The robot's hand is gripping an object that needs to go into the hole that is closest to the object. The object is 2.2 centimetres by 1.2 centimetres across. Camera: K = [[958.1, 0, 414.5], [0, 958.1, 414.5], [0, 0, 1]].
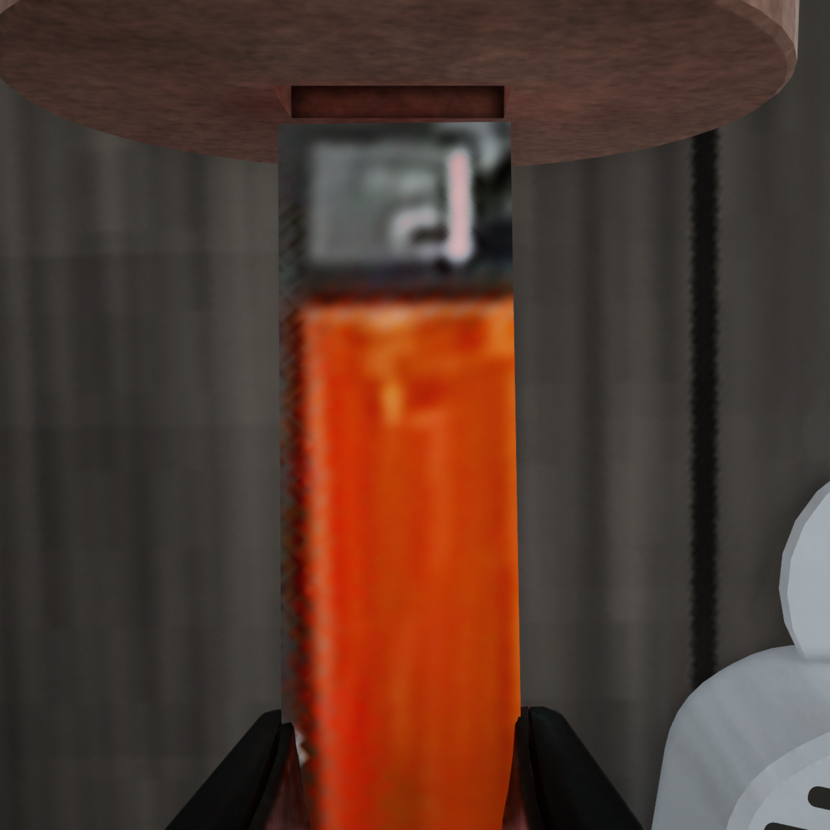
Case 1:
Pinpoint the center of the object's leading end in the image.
[395, 143]

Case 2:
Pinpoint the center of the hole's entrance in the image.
[394, 103]

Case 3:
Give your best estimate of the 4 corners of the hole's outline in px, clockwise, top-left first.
[269, 85], [512, 85], [503, 118], [291, 118]

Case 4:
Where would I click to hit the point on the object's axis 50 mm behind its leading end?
[401, 644]

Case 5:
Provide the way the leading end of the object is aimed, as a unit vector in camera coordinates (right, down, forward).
[-0.01, -1.00, 0.05]

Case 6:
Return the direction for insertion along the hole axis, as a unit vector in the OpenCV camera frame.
[0.01, -1.00, -0.07]

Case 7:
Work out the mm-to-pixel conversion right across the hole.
9.9

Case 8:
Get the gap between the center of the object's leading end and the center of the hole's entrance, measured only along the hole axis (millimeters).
4.1 mm

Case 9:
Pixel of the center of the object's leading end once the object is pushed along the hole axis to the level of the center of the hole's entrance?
[395, 102]

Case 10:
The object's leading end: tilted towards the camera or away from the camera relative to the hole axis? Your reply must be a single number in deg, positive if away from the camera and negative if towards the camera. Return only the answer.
7

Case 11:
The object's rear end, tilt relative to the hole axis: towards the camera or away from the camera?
towards

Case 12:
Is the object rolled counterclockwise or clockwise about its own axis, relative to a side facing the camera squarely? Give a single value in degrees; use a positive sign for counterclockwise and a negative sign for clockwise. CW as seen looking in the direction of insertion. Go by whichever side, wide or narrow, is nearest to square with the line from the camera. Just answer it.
1

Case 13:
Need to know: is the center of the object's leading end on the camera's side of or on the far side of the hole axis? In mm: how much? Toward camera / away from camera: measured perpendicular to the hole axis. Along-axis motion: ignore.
camera's side, 0.1 mm

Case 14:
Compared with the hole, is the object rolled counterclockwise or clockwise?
clockwise

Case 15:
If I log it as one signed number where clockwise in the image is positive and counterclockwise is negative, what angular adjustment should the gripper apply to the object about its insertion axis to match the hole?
-2°

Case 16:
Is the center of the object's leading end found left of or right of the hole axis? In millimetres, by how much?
right, 0.1 mm

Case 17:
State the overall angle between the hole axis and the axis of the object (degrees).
7°
